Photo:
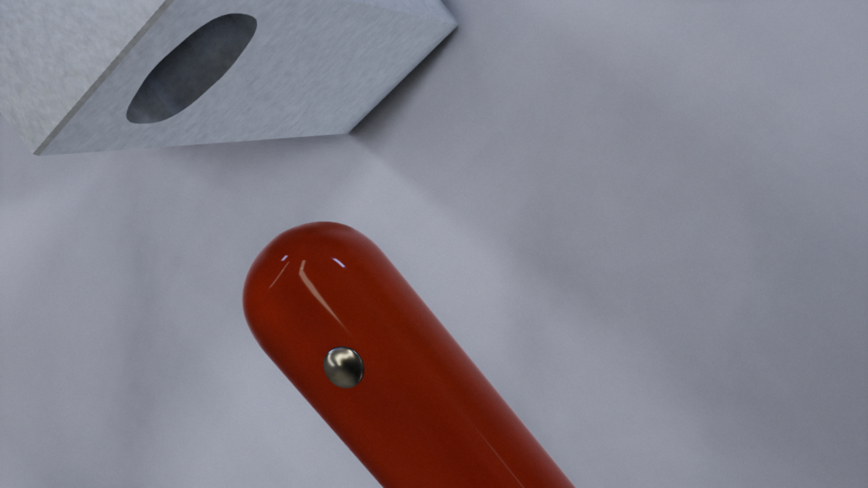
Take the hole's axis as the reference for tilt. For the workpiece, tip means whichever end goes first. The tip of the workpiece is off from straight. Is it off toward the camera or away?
toward

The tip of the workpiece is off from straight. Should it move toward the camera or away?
away

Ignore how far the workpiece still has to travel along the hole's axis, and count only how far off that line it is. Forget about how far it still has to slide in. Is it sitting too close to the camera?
Yes

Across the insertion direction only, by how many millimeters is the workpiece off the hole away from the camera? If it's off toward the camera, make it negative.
-3 mm

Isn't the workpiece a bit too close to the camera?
Yes

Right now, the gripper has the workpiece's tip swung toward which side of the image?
Left

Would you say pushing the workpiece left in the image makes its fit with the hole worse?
Yes
